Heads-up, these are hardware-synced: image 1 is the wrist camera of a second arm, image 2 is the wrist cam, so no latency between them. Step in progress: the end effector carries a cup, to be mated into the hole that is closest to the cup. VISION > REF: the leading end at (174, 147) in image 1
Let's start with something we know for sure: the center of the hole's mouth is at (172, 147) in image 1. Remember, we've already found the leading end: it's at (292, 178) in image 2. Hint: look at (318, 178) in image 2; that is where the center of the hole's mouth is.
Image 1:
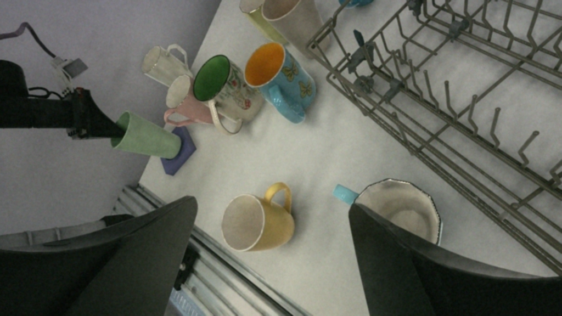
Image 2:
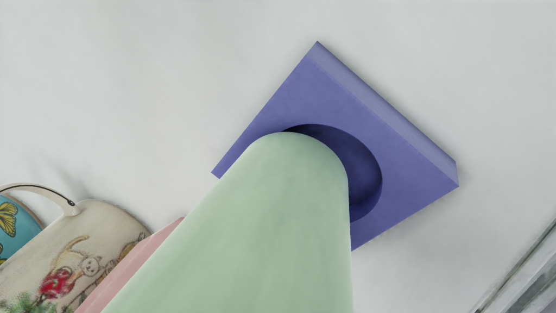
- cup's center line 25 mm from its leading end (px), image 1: (165, 144)
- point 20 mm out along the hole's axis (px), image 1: (165, 145)
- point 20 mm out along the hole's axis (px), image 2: (309, 201)
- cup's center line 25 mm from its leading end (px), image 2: (282, 207)
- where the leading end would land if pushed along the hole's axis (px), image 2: (294, 175)
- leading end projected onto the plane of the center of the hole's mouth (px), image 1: (175, 148)
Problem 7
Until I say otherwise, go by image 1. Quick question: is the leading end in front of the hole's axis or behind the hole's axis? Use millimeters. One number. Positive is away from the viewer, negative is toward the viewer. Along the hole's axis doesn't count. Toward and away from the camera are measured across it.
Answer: -13.7
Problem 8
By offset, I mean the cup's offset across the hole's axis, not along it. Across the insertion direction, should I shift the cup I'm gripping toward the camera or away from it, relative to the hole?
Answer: I should shift it away from the camera.
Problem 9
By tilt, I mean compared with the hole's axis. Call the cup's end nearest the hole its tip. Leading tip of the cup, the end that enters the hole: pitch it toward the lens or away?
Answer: Away
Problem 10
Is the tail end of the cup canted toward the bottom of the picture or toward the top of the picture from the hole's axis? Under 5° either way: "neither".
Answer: neither
